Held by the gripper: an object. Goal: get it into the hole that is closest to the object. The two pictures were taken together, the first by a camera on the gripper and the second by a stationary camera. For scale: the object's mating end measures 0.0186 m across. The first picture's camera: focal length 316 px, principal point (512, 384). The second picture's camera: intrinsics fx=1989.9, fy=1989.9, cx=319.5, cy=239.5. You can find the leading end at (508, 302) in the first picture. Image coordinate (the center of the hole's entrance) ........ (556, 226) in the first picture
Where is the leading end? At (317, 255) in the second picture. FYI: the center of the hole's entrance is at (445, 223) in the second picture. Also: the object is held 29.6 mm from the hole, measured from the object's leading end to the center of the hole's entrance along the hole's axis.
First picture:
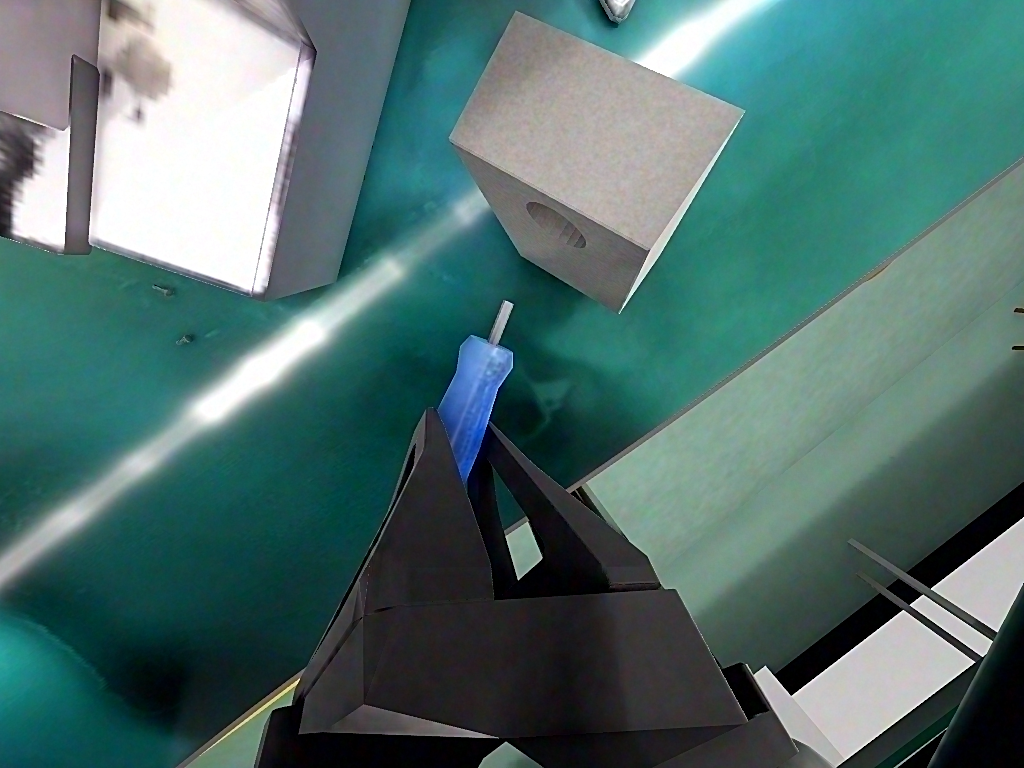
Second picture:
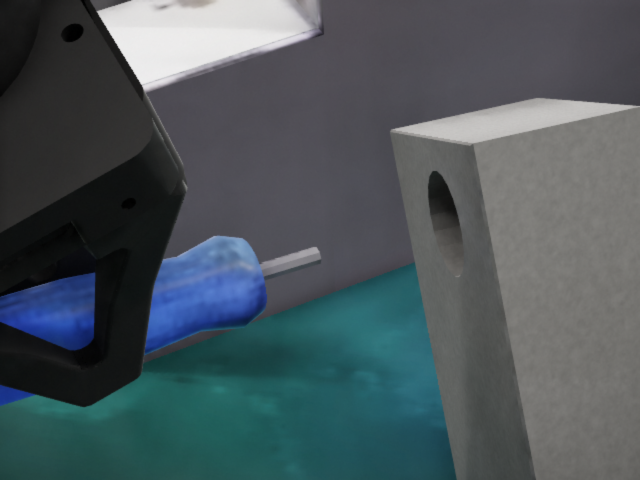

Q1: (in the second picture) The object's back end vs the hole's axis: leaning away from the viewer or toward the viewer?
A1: Toward
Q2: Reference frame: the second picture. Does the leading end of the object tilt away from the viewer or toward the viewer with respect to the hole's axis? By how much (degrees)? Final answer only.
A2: 9° away
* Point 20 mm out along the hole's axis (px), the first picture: (523, 278)
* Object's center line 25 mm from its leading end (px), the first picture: (483, 366)
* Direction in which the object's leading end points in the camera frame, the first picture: [0.38, -0.91, -0.18]
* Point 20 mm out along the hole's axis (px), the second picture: (359, 243)
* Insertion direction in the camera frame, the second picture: [0.96, -0.22, 0.19]
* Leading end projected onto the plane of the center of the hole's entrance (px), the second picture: (445, 225)
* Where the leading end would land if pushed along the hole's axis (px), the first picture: (555, 226)
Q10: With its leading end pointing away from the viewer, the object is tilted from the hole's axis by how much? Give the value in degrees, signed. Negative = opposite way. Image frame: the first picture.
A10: +1
